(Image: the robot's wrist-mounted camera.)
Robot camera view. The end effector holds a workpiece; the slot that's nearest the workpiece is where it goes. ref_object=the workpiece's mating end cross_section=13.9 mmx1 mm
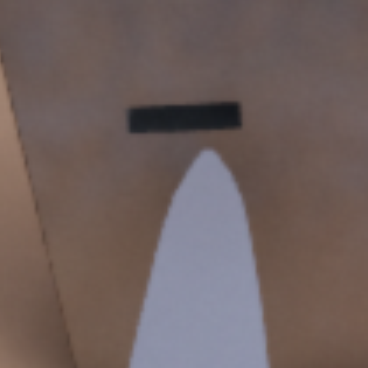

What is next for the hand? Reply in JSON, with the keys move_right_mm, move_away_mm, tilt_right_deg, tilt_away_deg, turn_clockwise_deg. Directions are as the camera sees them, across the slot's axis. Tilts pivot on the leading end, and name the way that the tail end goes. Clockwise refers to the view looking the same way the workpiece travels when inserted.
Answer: {"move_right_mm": -4.2, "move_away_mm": 5.7, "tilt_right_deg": 0, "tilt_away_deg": -3, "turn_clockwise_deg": -11}
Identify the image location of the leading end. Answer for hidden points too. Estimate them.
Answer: [208, 150]
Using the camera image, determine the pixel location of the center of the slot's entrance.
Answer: [183, 118]
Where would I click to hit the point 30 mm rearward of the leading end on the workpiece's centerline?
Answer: [202, 306]
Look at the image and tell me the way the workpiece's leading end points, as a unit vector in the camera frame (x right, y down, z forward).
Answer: [0.05, -0.79, 0.62]
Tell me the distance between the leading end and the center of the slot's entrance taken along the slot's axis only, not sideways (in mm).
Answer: 13.6 mm
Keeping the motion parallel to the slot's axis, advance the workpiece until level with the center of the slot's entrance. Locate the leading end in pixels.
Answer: [211, 92]
